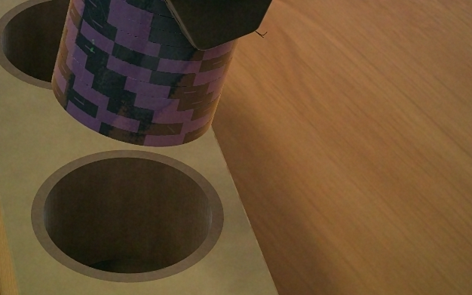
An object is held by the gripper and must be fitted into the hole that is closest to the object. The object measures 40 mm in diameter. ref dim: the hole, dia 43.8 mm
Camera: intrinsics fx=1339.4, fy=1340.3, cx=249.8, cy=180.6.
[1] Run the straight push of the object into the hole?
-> Not yet. Swing the object's tail end 12 degrees left and 5 degrees closer to the camera, pivoting on its lower end. Then slide it straight in.
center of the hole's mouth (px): (128, 212)
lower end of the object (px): (133, 97)
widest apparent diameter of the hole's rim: 169 px
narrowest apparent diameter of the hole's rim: 115 px
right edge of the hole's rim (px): (212, 214)
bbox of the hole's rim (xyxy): [43, 157, 211, 273]
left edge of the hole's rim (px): (43, 210)
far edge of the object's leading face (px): (132, 53)
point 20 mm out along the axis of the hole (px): (129, 154)
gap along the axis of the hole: 38.2 mm
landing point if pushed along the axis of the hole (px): (130, 211)
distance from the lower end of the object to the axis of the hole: 0.6 mm
